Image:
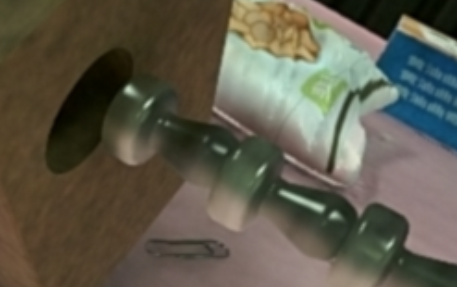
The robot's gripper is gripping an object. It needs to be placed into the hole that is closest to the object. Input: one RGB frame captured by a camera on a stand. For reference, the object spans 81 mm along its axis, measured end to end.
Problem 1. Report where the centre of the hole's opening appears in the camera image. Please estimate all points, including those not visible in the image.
[91, 113]
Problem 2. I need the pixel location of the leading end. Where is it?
[124, 110]
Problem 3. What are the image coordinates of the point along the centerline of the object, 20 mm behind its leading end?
[257, 183]
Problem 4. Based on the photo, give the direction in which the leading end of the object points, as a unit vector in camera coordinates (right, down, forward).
[-0.82, -0.49, 0.28]
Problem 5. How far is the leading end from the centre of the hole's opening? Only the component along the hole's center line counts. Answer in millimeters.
1.8 mm
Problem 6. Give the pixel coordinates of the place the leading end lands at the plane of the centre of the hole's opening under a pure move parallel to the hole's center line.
[113, 104]
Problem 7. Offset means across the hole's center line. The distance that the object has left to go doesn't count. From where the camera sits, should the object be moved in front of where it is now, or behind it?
in front
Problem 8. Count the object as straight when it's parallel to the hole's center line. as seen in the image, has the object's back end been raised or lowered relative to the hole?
it's been raised.
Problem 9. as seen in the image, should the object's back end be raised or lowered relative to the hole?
it should be lowered.
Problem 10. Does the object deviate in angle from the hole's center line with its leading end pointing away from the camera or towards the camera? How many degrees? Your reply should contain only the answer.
2 degrees away
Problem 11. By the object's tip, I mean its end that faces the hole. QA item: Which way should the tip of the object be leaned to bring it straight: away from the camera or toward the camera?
The tip should be leaned 2° toward the camera.
